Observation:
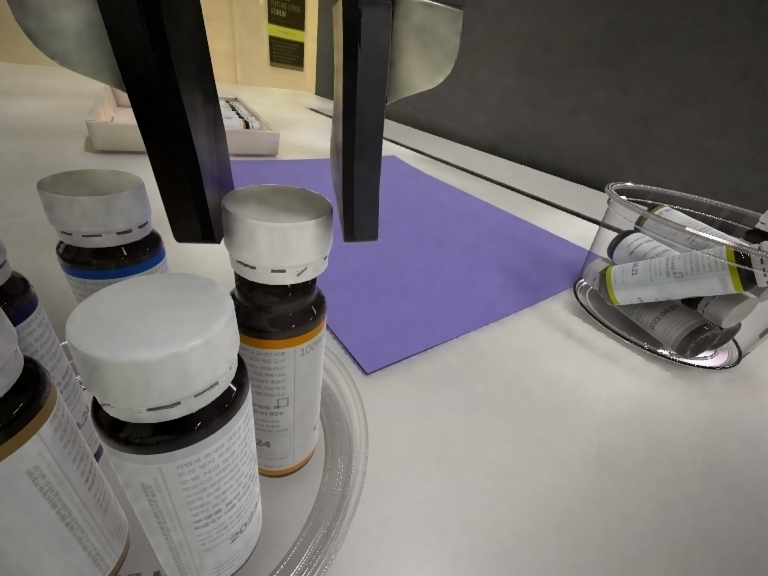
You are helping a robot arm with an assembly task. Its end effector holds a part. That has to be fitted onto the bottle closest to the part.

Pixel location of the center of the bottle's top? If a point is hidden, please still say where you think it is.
(276, 269)
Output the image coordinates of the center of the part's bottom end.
(280, 259)
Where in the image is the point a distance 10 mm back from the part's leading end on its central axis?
(279, 217)
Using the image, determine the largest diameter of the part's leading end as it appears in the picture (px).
98
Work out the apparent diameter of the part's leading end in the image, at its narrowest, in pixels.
47
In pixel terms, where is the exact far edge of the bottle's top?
(276, 250)
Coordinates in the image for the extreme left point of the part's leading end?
(229, 259)
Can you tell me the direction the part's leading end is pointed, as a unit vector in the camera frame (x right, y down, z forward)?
[-0.14, 0.83, 0.54]
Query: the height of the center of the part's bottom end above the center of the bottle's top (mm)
4
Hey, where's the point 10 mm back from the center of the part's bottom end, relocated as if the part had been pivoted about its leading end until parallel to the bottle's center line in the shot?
(280, 217)
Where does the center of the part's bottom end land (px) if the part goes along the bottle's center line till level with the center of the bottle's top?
(281, 273)
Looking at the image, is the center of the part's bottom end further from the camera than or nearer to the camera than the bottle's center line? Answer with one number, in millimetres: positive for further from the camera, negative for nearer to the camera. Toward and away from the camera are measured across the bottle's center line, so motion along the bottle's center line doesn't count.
-2
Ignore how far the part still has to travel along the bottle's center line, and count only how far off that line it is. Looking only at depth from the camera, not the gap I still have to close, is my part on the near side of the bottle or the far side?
It's on the near side.
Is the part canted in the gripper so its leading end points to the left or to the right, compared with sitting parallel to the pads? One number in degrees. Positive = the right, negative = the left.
-5
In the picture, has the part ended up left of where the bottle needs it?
No
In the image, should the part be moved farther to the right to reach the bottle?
No
